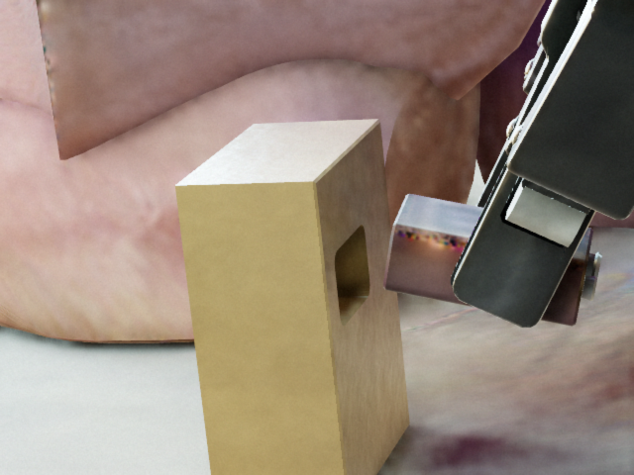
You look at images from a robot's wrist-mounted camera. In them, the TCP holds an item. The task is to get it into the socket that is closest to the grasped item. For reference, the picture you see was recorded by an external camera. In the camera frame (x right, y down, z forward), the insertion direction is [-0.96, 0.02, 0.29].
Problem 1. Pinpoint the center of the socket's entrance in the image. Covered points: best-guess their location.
x=352, y=274

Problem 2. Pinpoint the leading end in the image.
x=394, y=240

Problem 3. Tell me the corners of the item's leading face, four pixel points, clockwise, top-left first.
x=407, y=189, x=397, y=254, x=381, y=293, x=391, y=226

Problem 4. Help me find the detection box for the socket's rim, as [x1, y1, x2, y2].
[333, 221, 371, 329]

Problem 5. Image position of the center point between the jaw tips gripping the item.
x=498, y=281

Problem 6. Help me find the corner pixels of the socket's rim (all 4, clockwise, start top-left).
x=363, y=221, x=371, y=293, x=341, y=329, x=333, y=254

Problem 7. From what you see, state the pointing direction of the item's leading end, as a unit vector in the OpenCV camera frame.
[-0.97, -0.19, 0.12]

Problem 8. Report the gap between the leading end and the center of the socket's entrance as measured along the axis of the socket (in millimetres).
9.1 mm

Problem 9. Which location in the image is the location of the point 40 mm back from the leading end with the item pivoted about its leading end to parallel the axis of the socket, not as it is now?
x=563, y=236

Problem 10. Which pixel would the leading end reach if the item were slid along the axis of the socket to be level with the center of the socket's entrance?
x=357, y=241

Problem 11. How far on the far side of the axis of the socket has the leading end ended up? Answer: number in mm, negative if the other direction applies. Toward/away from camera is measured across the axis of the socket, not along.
4.5

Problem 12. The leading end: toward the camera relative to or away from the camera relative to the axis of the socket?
away

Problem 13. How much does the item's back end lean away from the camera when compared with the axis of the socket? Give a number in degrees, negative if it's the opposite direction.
10

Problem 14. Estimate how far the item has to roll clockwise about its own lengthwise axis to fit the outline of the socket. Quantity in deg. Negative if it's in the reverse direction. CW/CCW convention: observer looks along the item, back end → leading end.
3

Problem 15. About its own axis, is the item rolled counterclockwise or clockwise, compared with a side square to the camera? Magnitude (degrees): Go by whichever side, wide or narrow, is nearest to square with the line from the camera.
counterclockwise, 21°

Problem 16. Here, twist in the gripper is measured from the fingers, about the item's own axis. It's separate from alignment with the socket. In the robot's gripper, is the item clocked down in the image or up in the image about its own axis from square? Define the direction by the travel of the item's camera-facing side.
up

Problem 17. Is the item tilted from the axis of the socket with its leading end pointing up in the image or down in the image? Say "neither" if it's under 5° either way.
up

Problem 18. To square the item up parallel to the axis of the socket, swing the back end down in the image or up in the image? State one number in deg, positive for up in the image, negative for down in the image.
12
